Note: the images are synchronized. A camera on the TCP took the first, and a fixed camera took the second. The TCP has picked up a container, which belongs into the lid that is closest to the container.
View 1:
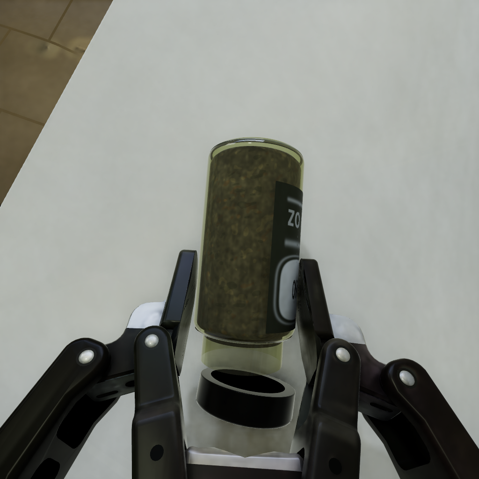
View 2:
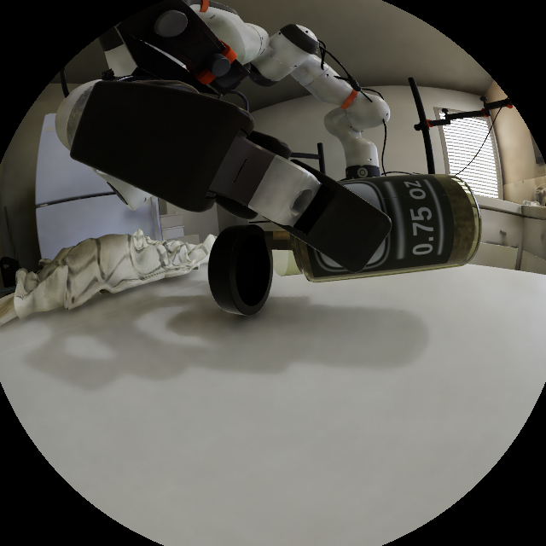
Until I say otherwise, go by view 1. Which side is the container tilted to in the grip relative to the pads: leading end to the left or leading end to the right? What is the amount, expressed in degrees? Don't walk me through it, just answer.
0 deg
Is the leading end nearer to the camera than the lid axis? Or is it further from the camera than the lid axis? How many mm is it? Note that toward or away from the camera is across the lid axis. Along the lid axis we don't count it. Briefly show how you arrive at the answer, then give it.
View 1: leading end at [241, 360], lid at [247, 380]
View 2: leading end at [277, 239], lid at [255, 270]
Let g be the gap along the axis, d the offset away from view 1's camera, and s the offset to the right in view 1
s ≈ -4.3 mm
In view 1 it looks 7.0 mm out along the axis: 0.98 g + 0.22 d = 7.0
In view 2 it looks -15.0 mm across the axis (down is positive): 0.98 d + 0.22 s = -15.0
Solving: g = 10.4 mm, d = -14.3 mm
Answer: Nearer, 14.3 mm
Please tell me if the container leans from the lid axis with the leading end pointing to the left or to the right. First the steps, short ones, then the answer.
Leading end at [241, 360]
50 mm back along its center line: [249, 244]
If it were straight, that would be at [260, 247]
The difference has a component of 10.2 px to the left
At about 2.19 px/mm, that's 10.2 / 2.19 = 4.7 mm
Its back end leans asin(4.7 / 50) = 5° that way, so its leading end points to the right
Answer: Right
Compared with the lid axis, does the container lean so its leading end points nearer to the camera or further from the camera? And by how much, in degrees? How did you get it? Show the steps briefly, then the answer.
If it were straight, the container would be seen about 80° from end-on
It's seen about 72° from end-on
Its back end leans 80 - 72 = 8° nearer to the camera, so its leading end points further from the camera
Answer: Further, 8 deg
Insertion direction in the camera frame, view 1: [-0.18, 0.96, -0.22]
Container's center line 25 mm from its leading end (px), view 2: [330, 232]
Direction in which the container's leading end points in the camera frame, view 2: [-0.94, 0.10, 0.33]
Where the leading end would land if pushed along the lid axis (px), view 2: [258, 240]
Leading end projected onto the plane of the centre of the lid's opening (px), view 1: [236, 386]
